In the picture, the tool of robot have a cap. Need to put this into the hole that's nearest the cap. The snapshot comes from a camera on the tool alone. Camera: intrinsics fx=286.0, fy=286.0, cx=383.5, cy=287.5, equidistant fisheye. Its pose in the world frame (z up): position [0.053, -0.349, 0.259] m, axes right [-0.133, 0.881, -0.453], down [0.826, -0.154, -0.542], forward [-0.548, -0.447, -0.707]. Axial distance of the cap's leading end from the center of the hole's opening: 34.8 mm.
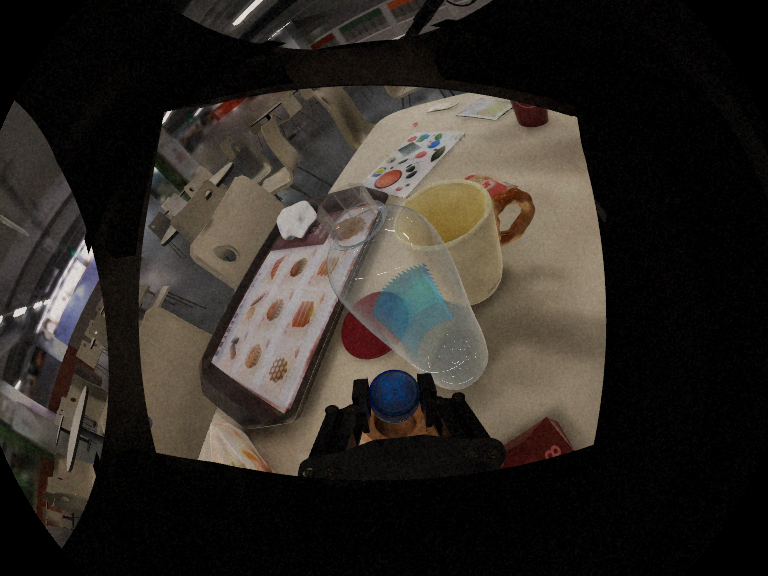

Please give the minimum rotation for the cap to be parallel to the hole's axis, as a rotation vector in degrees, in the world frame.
[1, -7, 3]

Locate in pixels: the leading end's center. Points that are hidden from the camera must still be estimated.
[394, 400]

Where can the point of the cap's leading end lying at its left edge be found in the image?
[370, 401]

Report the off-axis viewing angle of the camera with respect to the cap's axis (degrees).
20

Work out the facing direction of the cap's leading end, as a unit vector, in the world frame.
[0.15, -0.39, -0.91]

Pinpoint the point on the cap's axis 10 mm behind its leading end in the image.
[394, 395]

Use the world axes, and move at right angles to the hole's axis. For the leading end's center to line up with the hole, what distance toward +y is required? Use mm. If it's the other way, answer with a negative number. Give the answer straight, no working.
0

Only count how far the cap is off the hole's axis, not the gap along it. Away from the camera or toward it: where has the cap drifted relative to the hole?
Toward it

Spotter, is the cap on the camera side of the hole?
Yes

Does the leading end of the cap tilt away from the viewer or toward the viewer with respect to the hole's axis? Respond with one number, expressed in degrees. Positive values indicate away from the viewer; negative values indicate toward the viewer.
7

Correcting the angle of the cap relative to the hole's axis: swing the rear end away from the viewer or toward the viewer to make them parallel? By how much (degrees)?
7° away

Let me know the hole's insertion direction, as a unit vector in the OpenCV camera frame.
[0.04, 0.76, 0.65]

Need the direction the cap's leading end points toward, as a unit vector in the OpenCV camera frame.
[0.05, 0.68, 0.74]

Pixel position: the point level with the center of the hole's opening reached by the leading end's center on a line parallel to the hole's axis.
[395, 421]

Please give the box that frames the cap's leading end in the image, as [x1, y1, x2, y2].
[370, 379, 418, 423]

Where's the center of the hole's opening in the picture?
[395, 418]

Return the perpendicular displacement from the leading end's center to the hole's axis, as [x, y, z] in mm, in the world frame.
[-2.0, -0.4, -0.5]

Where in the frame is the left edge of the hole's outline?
[373, 419]
